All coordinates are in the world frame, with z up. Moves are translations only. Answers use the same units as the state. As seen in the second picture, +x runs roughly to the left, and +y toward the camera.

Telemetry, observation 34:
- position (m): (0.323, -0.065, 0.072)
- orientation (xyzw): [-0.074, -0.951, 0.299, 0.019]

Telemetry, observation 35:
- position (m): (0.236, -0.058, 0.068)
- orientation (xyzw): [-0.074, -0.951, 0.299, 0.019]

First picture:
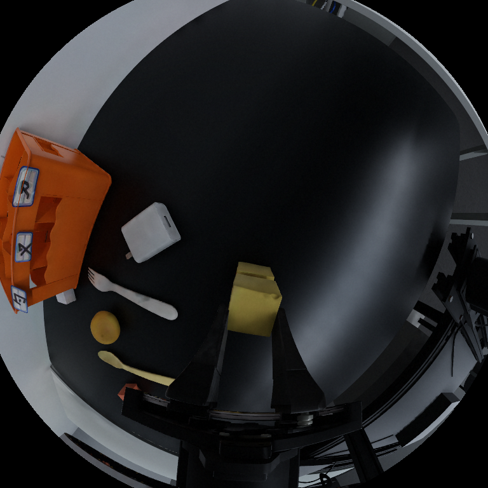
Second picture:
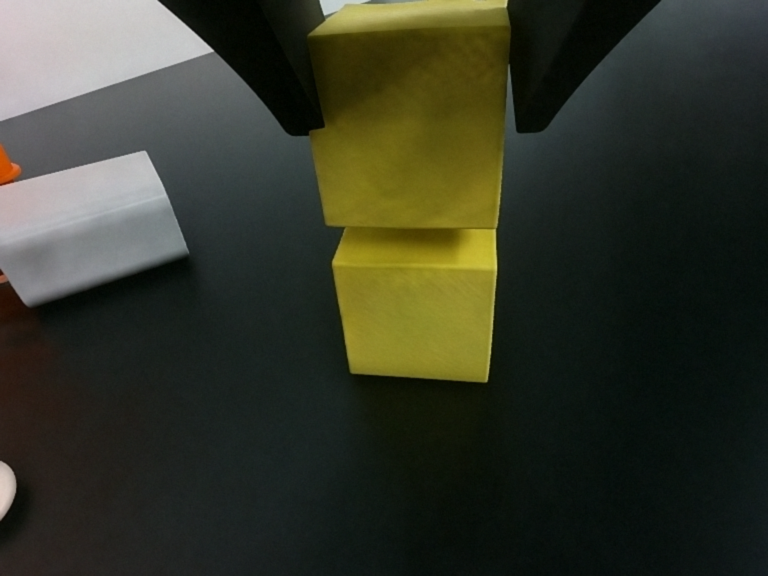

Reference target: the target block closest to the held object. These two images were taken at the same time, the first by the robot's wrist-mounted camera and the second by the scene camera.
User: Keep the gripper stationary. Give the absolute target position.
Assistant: (0.236, -0.058, 0.068)

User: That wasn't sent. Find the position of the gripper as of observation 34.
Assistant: (0.323, -0.065, 0.072)

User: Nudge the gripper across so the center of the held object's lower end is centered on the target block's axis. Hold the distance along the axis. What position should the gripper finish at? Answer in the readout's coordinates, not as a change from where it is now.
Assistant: (0.236, -0.058, 0.068)

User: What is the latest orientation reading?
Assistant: [-0.074, -0.951, 0.299, 0.019]
